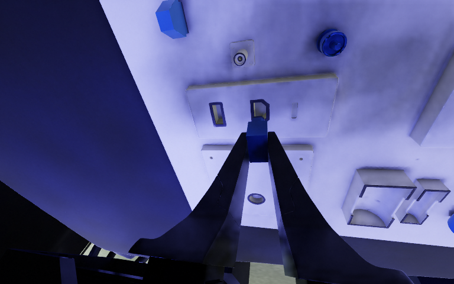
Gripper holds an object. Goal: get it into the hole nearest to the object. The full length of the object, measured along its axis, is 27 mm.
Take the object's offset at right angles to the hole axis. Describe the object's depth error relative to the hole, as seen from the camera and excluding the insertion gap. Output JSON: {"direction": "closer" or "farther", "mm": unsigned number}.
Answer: {"direction": "closer", "mm": 3}
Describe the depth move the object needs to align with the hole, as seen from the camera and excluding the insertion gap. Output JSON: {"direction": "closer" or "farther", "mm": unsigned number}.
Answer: {"direction": "farther", "mm": 3}
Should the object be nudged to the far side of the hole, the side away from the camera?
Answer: Yes
